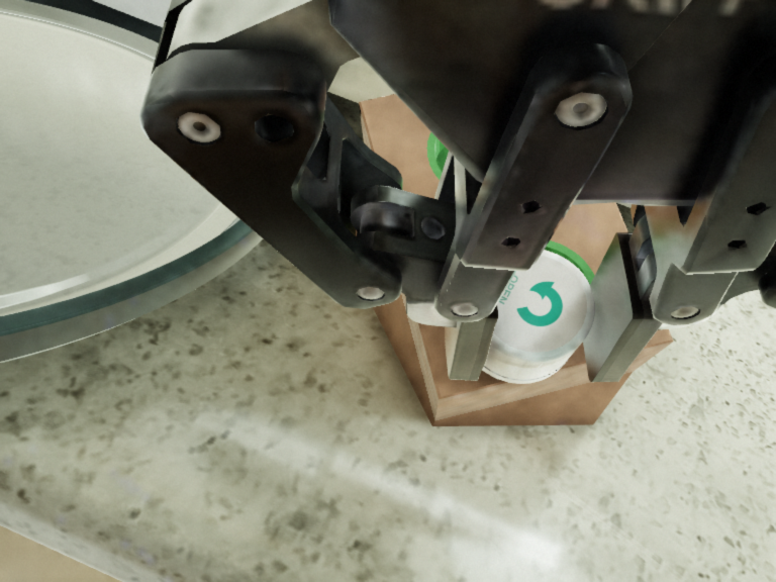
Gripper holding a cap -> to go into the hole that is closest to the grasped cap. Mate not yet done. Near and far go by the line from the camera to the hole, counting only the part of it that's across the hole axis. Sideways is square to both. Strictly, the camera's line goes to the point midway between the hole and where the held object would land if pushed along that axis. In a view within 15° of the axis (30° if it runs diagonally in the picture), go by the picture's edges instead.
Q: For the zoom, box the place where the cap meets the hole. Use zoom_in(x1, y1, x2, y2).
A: zoom_in(260, 150, 620, 510)
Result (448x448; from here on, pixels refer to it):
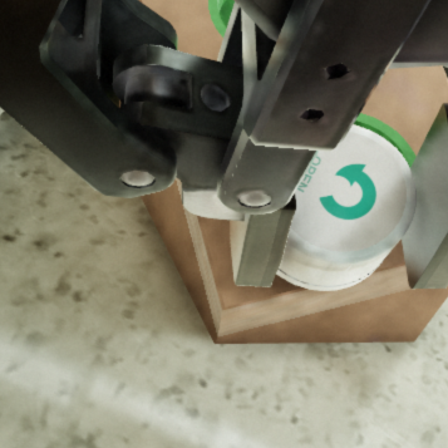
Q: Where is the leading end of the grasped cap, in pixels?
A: (319, 224)
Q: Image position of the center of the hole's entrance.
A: (342, 179)
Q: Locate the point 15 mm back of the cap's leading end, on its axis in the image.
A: (332, 201)
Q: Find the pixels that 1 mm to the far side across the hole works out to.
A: 4.0
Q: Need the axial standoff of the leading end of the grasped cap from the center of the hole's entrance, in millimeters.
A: 6
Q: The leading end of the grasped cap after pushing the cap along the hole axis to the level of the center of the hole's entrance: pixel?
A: (315, 232)
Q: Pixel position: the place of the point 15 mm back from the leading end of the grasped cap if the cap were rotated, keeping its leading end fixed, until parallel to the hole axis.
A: (330, 202)
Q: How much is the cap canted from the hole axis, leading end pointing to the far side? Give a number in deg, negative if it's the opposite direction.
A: -1
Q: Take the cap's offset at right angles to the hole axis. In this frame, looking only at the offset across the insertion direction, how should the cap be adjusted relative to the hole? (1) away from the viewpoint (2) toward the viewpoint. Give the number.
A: 1
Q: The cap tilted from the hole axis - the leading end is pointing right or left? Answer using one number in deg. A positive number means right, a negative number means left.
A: -1
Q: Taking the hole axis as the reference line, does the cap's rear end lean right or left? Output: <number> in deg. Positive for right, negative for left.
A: 1
